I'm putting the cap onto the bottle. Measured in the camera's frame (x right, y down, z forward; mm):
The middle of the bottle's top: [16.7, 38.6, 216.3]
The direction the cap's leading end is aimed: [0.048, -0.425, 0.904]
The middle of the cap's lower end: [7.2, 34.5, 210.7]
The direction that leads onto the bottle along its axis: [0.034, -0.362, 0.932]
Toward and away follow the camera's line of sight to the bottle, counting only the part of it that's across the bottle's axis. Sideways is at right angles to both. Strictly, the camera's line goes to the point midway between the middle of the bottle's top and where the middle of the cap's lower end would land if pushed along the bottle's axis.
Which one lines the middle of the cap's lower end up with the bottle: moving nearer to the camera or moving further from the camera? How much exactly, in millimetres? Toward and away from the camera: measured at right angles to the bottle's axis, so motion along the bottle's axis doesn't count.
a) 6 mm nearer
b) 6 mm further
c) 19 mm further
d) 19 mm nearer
b

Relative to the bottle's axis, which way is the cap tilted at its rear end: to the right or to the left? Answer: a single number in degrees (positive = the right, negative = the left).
-1

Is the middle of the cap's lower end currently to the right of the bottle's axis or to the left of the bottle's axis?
left

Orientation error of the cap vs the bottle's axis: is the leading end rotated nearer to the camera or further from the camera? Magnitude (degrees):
nearer, 4°
